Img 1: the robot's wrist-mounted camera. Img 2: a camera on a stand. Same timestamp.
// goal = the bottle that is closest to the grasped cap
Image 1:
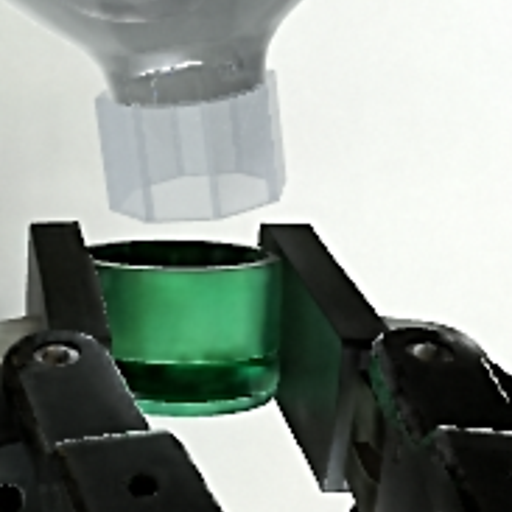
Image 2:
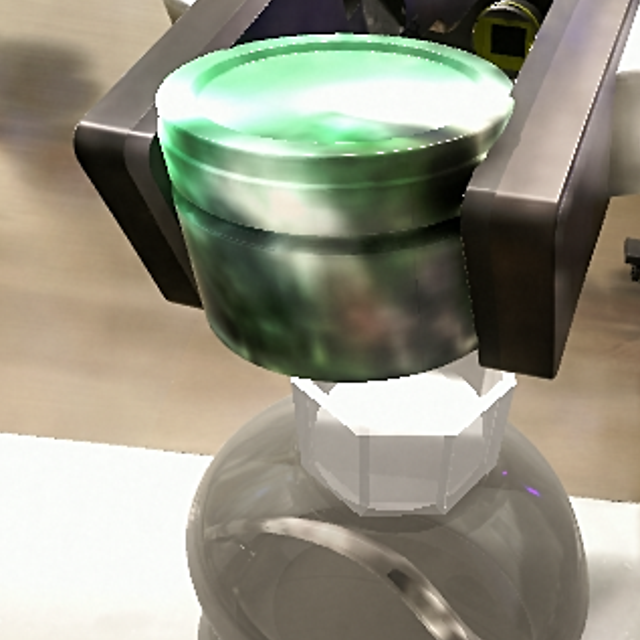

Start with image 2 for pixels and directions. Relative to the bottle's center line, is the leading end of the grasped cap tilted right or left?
right

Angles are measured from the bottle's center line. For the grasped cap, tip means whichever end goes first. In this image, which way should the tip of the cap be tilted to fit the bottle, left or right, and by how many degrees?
Left, 5 degrees

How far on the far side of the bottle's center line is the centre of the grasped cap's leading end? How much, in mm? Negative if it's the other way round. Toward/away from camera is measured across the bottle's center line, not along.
0.5

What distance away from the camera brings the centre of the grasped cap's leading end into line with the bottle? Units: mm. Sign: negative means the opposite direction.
-0.5

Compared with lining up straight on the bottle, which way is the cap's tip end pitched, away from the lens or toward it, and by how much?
Toward the lens, 12°

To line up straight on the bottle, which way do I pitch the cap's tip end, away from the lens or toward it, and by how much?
Away from the lens, 12°

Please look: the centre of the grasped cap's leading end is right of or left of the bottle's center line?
left

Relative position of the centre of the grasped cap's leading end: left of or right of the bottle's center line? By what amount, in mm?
left, 4.3 mm

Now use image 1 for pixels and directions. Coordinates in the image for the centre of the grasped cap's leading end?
[174, 252]

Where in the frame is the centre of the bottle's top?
[198, 196]

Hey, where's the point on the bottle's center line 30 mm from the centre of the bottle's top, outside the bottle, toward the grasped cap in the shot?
[221, 391]

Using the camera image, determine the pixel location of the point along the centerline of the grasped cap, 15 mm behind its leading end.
[173, 356]

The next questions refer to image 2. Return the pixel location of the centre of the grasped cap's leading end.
[364, 288]

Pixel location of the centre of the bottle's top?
[405, 346]

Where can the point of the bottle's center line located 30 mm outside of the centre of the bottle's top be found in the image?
[419, 93]

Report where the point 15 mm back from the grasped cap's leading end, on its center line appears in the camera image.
[350, 141]

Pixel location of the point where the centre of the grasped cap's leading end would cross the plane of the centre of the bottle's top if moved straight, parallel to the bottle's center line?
[365, 342]

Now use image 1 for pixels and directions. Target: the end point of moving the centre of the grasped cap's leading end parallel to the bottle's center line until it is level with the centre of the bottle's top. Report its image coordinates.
[167, 198]

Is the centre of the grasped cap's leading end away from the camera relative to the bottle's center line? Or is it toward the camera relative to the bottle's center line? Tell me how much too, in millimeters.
away, 0.4 mm
